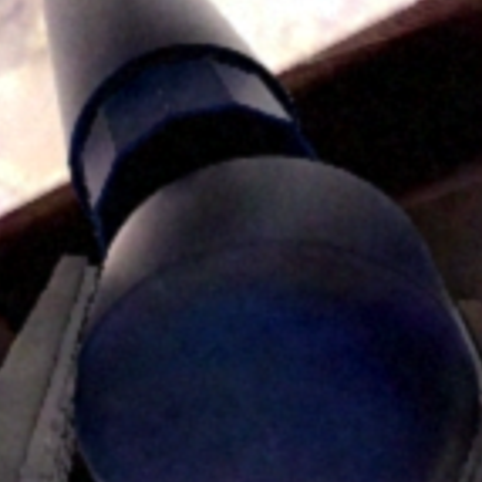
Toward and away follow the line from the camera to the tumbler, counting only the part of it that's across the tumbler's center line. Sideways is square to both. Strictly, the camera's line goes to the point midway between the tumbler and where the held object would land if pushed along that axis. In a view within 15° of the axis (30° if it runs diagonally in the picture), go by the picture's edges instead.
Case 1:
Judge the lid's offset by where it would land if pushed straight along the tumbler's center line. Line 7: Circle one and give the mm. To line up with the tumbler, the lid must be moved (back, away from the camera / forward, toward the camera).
Back, away from the camera, 3.1 mm
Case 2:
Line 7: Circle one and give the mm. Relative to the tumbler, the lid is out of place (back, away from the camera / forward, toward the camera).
Forward, toward the camera, 3.1 mm
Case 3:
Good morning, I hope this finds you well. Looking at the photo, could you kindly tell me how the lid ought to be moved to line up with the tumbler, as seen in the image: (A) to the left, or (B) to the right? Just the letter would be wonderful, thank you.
A
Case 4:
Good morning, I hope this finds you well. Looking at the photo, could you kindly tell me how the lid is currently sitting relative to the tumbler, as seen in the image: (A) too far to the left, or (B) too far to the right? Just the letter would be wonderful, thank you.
B
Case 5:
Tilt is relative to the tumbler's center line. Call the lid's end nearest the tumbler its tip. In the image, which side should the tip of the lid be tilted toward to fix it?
Left
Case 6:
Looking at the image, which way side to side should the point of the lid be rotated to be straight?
Left
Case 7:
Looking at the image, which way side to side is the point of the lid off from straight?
Right
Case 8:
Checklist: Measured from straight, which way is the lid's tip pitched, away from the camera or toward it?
The tip is pitched 9° away from the camera.
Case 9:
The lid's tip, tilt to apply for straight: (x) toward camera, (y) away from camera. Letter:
x
